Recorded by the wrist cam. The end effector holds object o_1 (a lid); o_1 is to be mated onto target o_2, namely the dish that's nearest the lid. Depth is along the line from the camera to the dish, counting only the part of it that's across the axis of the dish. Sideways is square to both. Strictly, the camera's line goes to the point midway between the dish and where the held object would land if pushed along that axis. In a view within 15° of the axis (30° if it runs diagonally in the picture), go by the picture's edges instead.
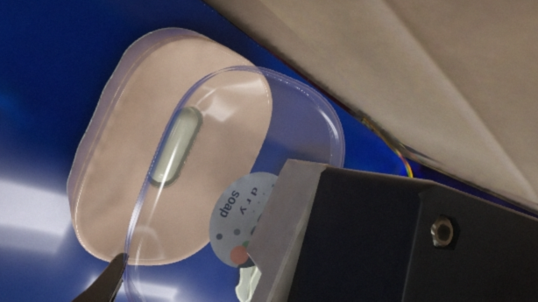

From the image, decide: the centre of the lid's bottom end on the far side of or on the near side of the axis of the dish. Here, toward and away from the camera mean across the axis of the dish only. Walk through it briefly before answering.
Leading end at [237, 195], dish at [185, 160]
Gap along the axis ≈ 25.0 mm
Pushed straight on, it lands at [218, 174]
Its miss has a component of 32.6 px to the far side
Scale that way ≈ 1.47 px/mm
Offset = 32.6 / 1.47 = 22.2 mm
Answer: Far side

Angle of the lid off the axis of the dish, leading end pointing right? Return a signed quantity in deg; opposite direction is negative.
+3

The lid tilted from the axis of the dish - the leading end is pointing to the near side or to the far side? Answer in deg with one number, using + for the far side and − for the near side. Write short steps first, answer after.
If it were straight, the lid would be seen about 41° from end-on
It's seen about 18° from end-on
Its back end leans 41 - 18 = 23° to the near side, so its leading end points to the far side
Answer: +23
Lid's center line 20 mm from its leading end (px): [245, 206]
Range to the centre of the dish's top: 17.3 cm
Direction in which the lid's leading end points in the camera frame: [-0.26, 0.01, 0.97]
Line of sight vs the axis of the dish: 30°
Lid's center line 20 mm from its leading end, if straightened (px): [256, 216]
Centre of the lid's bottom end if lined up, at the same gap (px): [201, 181]
